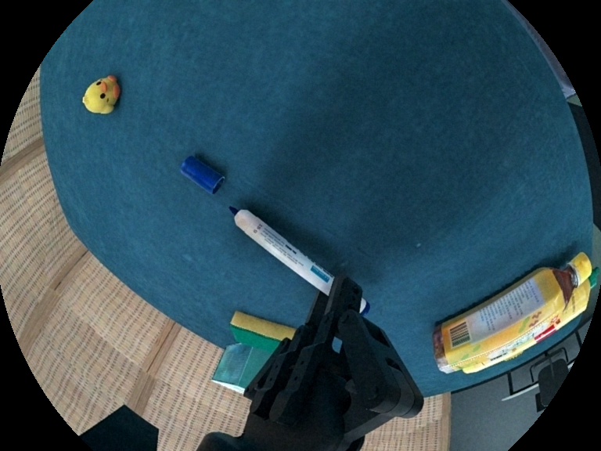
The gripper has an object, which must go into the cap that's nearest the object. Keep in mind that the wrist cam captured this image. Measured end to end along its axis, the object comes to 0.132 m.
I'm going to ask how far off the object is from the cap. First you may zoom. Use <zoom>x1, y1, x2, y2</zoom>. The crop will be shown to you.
<zoom>180, 140, 280, 240</zoom>
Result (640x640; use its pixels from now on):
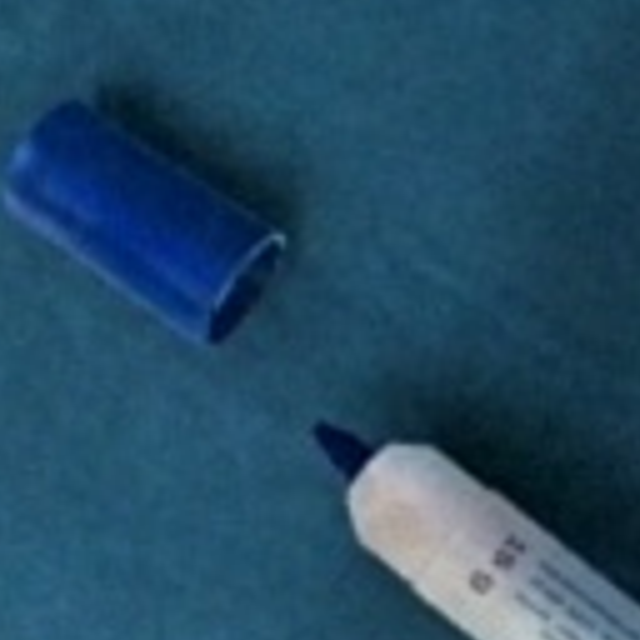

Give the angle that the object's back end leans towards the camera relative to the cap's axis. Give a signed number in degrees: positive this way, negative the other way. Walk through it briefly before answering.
If it were straight, the object would be seen about 82° from end-on
It's seen about 77° from end-on
Its back end leans 82 - 77 = 5° closer to the camera, so its leading end points farther from the camera
=> 5

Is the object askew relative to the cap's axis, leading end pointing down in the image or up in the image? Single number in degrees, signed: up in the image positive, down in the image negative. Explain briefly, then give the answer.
Leading end at [316, 428]
30 mm back along its center line: [522, 595]
If it were straight, that would be at [536, 574]
The difference has a component of 24.3 px down in the image
At about 8.94 px/mm, that's 24.3 / 8.94 = 2.7 mm
Its back end leans asin(2.7 / 30) = 5° that way, so its leading end points up in the image
=> 5
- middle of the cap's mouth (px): [244, 292]
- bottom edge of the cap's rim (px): [209, 344]
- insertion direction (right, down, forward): [-0.82, -0.55, -0.18]
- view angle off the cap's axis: 76°
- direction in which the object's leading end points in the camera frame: [-0.78, -0.62, -0.08]
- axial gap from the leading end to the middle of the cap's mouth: 14.5 mm
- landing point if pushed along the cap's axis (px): [213, 358]
